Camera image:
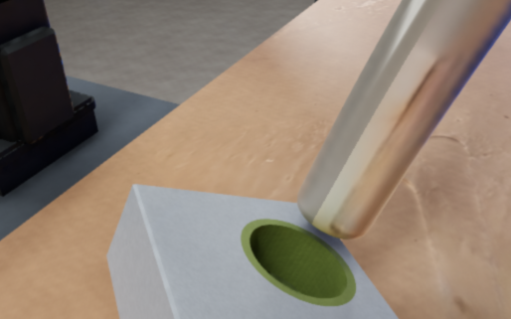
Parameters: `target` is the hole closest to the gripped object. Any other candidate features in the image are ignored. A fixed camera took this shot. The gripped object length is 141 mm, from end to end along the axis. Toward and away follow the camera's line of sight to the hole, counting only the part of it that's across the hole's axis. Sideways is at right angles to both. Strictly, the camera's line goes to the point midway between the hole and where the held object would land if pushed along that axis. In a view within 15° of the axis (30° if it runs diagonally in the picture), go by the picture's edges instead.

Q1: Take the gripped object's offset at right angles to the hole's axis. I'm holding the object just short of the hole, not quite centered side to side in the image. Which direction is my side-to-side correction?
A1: Leftward.
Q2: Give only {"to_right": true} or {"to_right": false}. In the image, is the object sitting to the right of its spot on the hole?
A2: {"to_right": true}
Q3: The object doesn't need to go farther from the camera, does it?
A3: No, it doesn't.
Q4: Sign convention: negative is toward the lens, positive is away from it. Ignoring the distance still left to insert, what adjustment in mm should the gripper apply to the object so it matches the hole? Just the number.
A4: -14
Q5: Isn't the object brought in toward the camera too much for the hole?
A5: No
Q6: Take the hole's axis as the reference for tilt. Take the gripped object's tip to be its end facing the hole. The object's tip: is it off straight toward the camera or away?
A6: Away, by 3°.
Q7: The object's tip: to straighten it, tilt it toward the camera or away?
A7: Toward, by 3°.
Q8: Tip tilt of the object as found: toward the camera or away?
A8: As found, the tip is tilted 3° away from the camera.
